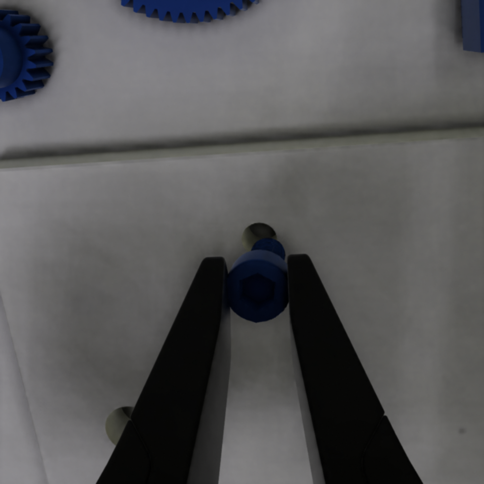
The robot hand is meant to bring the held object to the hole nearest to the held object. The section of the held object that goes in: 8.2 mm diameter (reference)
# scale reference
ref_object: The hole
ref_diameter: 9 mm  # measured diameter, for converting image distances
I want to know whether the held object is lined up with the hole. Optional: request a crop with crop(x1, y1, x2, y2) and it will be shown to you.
crop(200, 180, 340, 320)
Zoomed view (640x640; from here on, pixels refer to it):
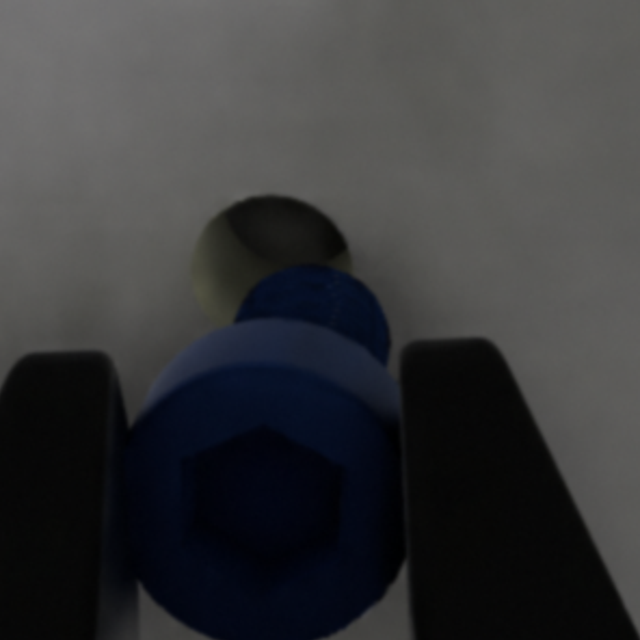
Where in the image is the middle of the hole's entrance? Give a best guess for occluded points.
(272, 273)
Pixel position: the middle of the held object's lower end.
(311, 338)
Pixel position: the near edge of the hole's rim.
(292, 199)
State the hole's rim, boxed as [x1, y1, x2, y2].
[192, 197, 352, 348]
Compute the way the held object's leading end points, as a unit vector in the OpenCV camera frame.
[0.12, -0.24, 0.96]
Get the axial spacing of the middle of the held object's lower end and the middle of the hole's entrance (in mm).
10
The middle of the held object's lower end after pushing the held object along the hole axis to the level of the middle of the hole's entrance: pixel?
(326, 275)
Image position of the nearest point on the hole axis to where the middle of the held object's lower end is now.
(253, 336)
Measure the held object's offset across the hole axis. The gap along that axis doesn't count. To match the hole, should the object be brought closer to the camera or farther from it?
Farther
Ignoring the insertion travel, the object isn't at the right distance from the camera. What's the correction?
Move it farther from the camera.
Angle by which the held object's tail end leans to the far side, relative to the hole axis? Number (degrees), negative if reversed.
-6
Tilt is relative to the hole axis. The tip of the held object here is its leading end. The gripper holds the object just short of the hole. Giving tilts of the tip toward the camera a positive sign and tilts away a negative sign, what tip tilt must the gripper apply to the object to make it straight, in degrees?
+6°
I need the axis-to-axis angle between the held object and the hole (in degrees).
6
